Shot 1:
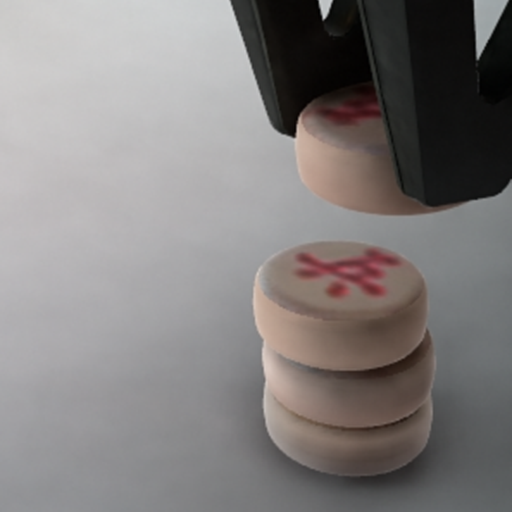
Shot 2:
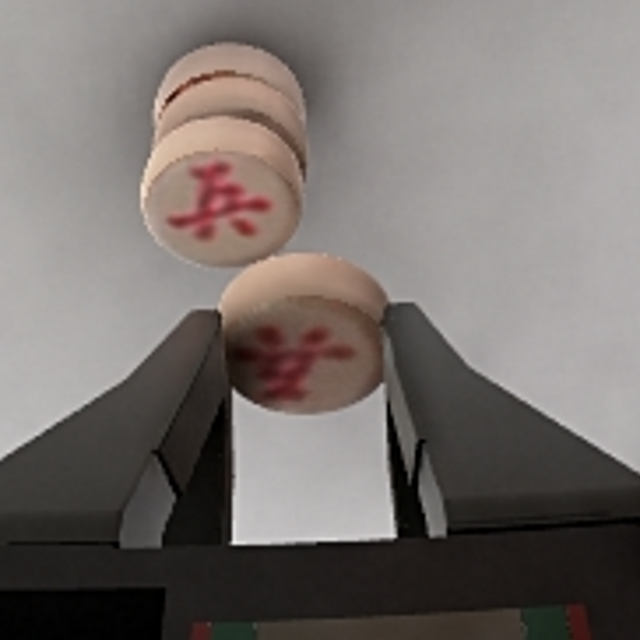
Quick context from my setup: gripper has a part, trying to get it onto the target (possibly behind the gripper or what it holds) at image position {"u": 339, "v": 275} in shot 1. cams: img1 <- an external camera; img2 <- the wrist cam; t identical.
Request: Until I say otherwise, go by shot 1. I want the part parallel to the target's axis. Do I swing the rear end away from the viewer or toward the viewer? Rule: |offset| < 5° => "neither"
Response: neither
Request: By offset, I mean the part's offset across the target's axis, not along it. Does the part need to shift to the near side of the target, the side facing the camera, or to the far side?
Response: far
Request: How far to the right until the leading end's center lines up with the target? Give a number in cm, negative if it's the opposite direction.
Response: -0.8
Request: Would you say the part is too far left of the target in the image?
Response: No
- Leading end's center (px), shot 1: (394, 177)
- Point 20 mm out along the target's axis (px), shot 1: (340, 160)
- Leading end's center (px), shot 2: (304, 312)
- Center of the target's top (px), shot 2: (221, 214)
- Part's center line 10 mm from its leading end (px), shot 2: (305, 361)
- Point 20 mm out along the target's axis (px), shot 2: (215, 298)
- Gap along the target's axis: 2.3 cm
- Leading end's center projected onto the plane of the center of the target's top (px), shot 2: (304, 215)
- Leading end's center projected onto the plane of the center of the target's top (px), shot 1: (390, 315)
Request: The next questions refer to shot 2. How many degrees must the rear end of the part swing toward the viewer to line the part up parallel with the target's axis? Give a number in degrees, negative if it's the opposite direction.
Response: +1
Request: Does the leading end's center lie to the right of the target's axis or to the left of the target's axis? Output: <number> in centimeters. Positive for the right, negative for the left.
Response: +1.3
